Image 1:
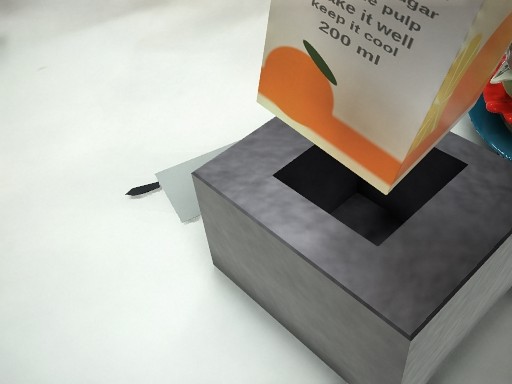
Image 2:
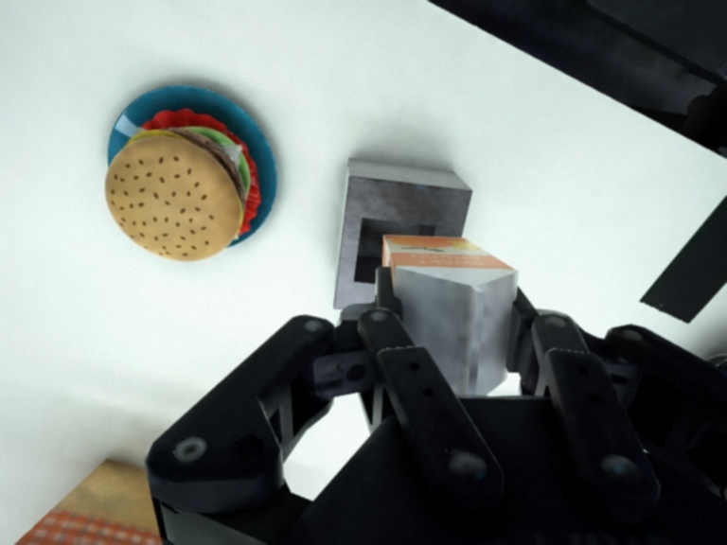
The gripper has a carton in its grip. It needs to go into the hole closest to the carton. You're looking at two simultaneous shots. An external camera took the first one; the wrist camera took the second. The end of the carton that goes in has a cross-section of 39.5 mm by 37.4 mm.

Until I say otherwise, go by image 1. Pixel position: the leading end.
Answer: [368, 103]
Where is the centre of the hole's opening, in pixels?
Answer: [369, 170]
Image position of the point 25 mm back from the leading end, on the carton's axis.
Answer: [402, 14]
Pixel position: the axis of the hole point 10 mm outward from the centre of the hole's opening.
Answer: [371, 144]
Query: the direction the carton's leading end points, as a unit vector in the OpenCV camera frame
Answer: [-0.11, 0.59, 0.80]
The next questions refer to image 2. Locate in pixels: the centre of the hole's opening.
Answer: [393, 254]
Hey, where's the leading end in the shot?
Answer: [421, 273]
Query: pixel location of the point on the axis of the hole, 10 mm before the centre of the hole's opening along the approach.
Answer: [395, 261]
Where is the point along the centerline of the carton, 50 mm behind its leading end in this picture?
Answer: [439, 300]
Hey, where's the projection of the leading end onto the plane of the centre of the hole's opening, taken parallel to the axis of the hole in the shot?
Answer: [412, 247]
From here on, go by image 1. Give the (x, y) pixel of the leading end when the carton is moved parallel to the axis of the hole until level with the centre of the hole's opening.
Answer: [361, 197]
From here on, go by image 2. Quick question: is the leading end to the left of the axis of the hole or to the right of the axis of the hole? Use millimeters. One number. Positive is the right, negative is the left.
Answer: 11.3
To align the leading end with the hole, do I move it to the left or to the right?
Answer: left
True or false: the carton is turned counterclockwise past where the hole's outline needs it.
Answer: True
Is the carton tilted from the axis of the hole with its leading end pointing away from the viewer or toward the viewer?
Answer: away
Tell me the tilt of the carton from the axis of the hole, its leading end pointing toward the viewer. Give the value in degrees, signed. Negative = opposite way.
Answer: -13.5
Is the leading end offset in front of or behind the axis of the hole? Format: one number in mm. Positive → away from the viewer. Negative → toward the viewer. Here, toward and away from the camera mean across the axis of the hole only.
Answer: -0.6
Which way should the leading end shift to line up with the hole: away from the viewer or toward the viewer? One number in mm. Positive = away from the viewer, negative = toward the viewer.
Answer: 0.6
